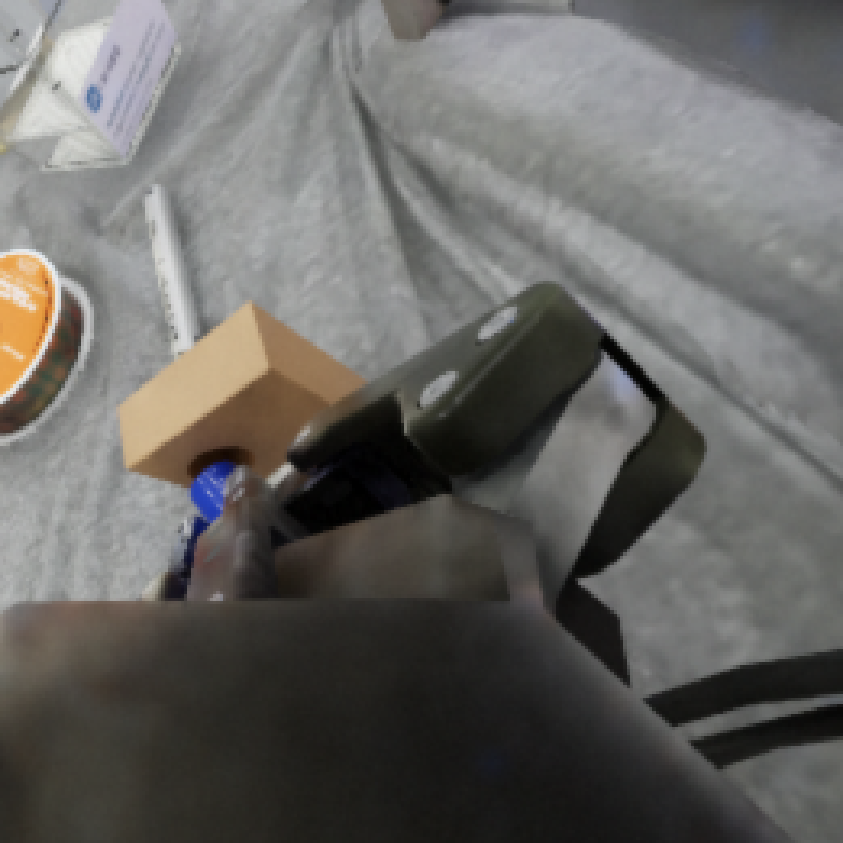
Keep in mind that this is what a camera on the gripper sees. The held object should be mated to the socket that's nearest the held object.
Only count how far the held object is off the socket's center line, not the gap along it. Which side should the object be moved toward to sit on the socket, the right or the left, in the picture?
right
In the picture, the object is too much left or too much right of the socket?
Too much left
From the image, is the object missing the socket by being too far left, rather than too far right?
Yes
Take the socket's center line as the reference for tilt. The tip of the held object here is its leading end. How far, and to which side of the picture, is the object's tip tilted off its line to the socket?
23.6° to the left
